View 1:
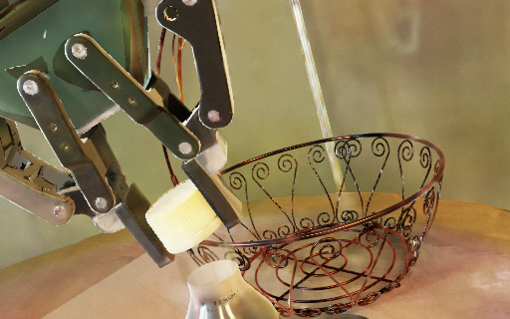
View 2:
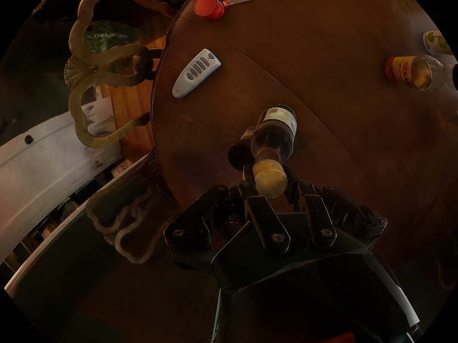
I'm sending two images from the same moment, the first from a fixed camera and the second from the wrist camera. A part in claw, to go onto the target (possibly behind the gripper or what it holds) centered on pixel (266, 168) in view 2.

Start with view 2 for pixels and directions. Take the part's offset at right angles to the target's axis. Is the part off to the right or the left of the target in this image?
The right

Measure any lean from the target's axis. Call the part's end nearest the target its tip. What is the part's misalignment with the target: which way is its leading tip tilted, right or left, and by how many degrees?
Left, 15 degrees

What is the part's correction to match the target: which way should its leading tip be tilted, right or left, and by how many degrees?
Right, 15 degrees

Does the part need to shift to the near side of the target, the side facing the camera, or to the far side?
near

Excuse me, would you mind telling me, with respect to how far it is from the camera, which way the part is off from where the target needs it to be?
Too far from the camera

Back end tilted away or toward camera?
toward

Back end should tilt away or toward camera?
away

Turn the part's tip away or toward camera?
toward
